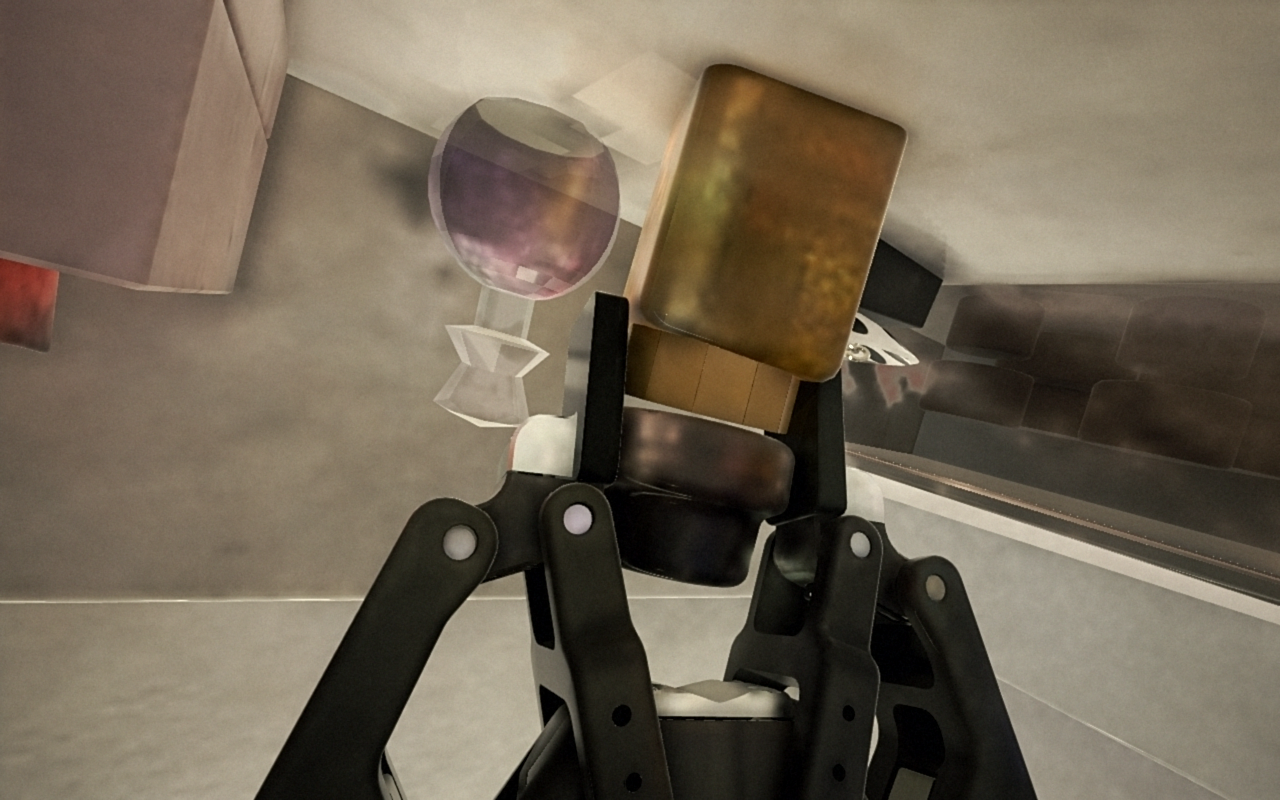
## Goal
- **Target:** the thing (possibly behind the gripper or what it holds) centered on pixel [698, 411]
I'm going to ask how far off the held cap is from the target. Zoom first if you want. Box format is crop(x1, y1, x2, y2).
crop(550, 280, 850, 580)
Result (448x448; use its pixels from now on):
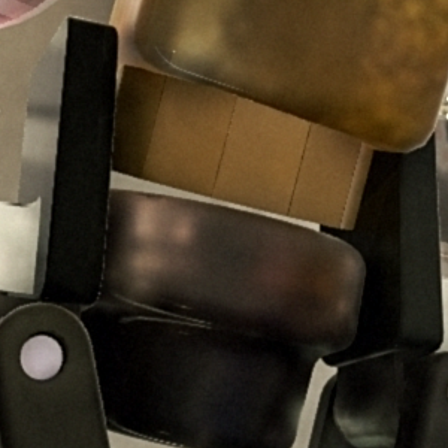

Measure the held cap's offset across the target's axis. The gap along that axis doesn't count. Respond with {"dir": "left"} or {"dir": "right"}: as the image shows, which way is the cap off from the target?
{"dir": "left"}

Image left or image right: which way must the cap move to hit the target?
Image right

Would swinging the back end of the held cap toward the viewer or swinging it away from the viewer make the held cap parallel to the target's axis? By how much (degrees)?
10 degrees away

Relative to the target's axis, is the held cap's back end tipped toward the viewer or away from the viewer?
toward

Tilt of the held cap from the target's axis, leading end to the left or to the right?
left

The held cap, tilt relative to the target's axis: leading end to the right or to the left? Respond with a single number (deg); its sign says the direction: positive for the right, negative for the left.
-3
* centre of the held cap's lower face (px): (210, 220)
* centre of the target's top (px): (221, 196)
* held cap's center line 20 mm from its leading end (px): (184, 354)
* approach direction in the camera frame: [0.24, -0.97, -0.03]
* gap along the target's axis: 4 mm
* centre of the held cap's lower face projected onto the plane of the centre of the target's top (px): (217, 195)
